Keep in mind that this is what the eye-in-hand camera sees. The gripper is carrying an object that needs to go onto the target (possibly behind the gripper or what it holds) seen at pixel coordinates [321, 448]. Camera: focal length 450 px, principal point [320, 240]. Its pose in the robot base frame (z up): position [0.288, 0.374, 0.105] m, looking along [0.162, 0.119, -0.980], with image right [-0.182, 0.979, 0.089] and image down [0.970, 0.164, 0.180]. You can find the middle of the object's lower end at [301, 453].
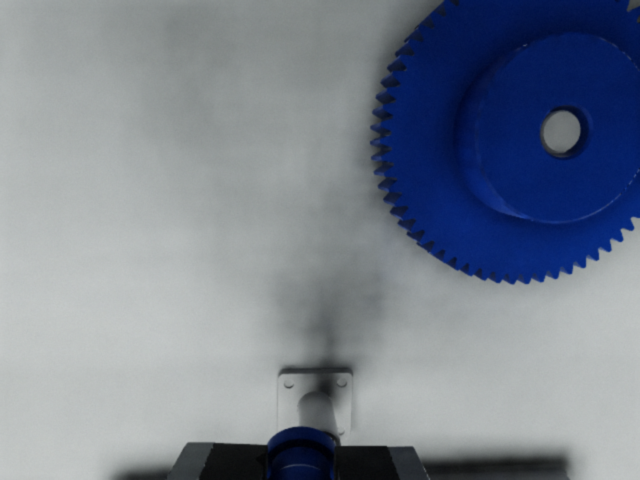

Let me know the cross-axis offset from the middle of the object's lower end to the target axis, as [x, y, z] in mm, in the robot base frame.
[-0.7, 4.0, 0.0]
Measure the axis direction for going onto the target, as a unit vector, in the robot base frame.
[0.00, 0.00, -1.00]
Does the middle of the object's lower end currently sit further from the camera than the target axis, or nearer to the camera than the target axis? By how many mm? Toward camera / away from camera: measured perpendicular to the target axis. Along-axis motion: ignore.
nearer, 0.4 mm
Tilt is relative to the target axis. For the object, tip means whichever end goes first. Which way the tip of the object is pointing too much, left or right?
It points too much to the right.
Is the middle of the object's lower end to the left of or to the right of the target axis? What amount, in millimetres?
left, 4.0 mm
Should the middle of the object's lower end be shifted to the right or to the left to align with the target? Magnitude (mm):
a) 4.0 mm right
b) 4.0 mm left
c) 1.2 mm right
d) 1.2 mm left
a
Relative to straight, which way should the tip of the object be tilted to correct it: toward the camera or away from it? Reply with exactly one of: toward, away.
away
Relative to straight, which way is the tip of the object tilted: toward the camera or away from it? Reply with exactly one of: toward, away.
toward
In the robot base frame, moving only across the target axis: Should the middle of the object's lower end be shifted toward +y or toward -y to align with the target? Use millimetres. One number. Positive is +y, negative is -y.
4.0
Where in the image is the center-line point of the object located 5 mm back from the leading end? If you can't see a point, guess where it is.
[300, 474]
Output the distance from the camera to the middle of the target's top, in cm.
10.0 cm
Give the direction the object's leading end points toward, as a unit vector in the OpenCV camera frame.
[-0.01, -0.35, 0.94]
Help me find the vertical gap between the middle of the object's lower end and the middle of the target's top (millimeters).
1.4 mm
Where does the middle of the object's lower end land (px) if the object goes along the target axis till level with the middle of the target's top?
[300, 449]
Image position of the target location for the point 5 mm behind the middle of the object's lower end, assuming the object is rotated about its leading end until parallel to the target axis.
[302, 470]
